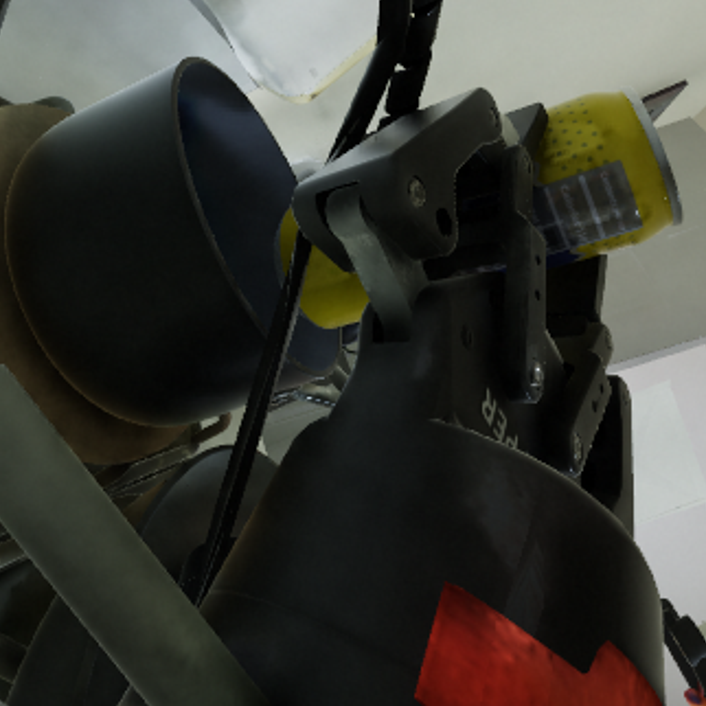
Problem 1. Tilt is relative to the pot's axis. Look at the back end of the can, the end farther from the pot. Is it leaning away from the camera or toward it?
Toward it
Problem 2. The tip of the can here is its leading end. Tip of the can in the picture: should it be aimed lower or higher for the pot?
lower
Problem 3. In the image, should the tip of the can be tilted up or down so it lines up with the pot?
down
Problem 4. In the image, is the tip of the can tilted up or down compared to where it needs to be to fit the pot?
up
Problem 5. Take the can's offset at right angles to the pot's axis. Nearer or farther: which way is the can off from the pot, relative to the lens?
Nearer
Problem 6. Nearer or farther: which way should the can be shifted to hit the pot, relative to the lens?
Farther
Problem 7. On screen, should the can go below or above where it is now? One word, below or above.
above
